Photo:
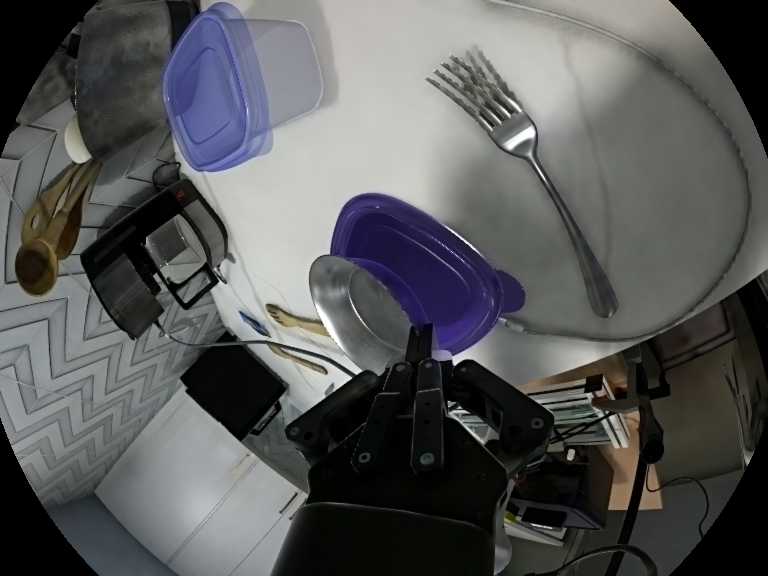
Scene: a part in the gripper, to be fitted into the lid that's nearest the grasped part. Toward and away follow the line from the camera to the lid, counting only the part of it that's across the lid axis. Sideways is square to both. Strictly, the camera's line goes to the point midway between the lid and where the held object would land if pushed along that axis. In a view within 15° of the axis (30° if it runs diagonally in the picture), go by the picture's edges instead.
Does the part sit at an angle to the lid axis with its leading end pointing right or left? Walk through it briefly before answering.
Leading end at (385, 310)
30 mm back along its center line: (359, 330)
If it were straight, that would be at (365, 335)
The difference has a component of 7.0 px left
At about 1.26 px/mm, that's 7.0 / 1.26 = 5.6 mm
Its back end leans asin(5.6 / 30) = 11° that way, so its leading end points right
Answer: right
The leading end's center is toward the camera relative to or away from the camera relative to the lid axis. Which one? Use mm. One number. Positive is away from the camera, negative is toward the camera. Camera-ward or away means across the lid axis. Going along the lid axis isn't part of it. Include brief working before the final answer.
Leading end at (385, 310), lid at (398, 295)
Gap along the axis ≈ 26.1 mm
Pushed straight in, it lands at (400, 291)
Its miss has a component of 4.2 px toward the camera
Scale that way ≈ 0.65 px/mm
Offset = 4.2 / 0.65 = 6.5 mm
Answer: -6.5
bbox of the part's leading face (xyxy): [346, 259, 431, 355]
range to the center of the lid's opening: 25.7 cm
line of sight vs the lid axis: 54°
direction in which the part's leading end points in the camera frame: [0.67, -0.49, 0.56]
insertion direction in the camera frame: [0.53, -0.62, 0.58]
